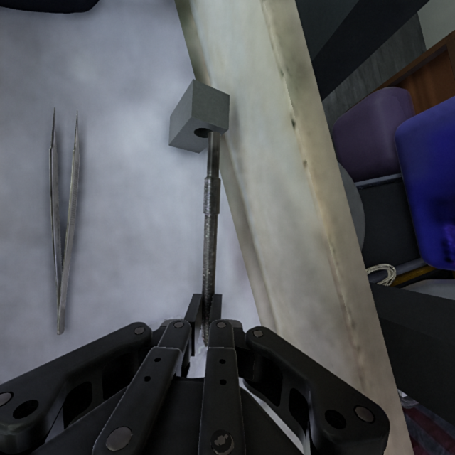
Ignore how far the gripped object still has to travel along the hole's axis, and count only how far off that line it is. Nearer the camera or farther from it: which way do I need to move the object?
Farther from it.
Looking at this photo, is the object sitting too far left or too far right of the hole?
It's sitting too far right.
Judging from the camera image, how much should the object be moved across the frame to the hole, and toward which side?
7 mm toward the left
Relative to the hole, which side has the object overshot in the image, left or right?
Right
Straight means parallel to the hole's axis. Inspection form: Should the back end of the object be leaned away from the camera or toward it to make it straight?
The back end should be leaned 8.4° toward the camera.
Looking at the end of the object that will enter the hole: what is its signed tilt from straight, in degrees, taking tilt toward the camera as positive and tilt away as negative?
8.4°
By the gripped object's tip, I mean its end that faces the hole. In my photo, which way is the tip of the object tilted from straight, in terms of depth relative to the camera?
Toward the camera
